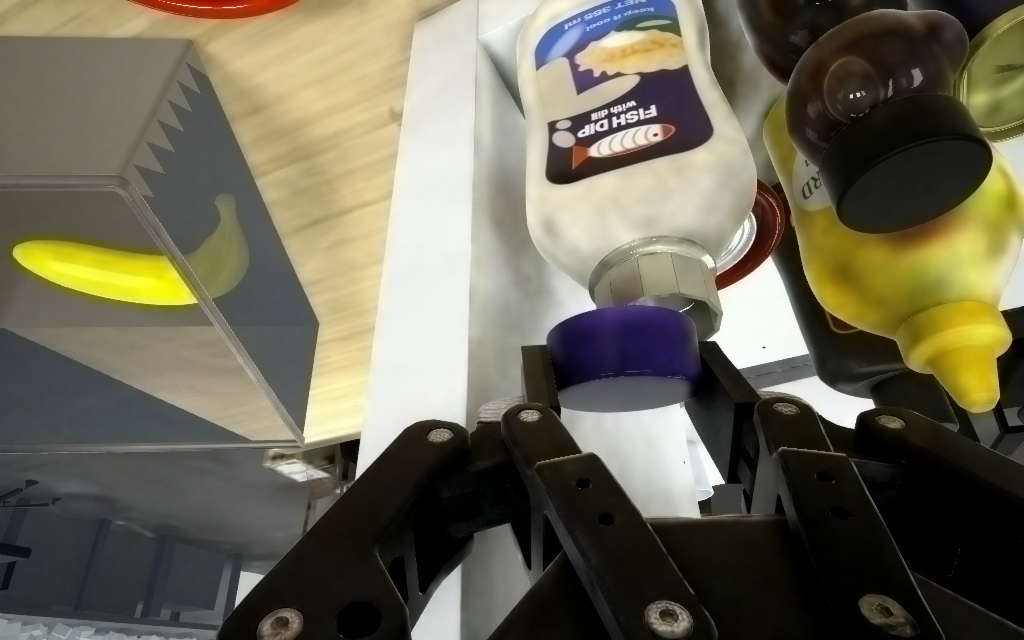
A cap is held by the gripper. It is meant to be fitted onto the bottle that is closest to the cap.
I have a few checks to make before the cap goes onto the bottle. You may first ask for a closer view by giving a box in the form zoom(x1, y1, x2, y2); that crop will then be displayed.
zoom(470, 40, 880, 450)
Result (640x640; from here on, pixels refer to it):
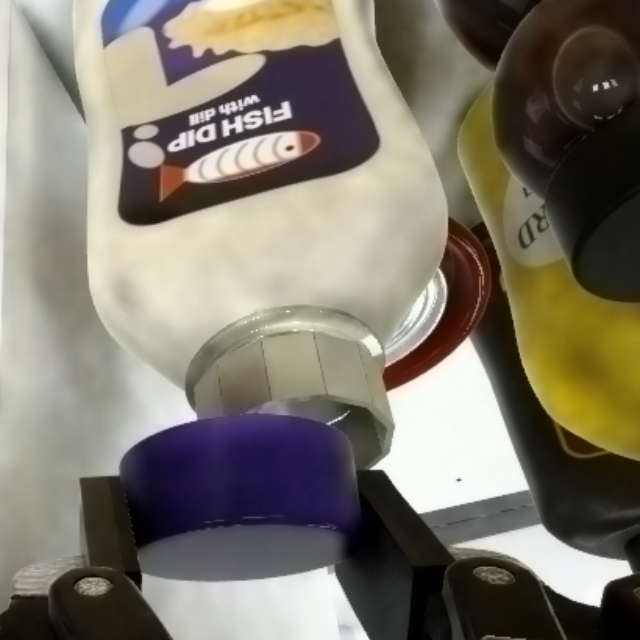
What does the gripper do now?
Tilt the cap's rear end 2.8° right and 11.8° towards the camera, pivoting on its leading end. Move the cap 11.6 mm right and 13.9 mm away from the camera. Then push it straight on.
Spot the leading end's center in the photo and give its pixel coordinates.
x=231, y=458
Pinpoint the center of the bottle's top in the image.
x=296, y=450
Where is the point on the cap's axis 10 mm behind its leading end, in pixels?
x=236, y=512
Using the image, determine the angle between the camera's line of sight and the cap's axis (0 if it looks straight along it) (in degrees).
70.8
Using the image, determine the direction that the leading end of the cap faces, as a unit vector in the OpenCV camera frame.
[-0.03, -0.93, 0.36]
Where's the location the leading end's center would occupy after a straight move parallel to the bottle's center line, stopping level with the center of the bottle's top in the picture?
x=226, y=421
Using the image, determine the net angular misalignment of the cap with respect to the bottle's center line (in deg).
12.1
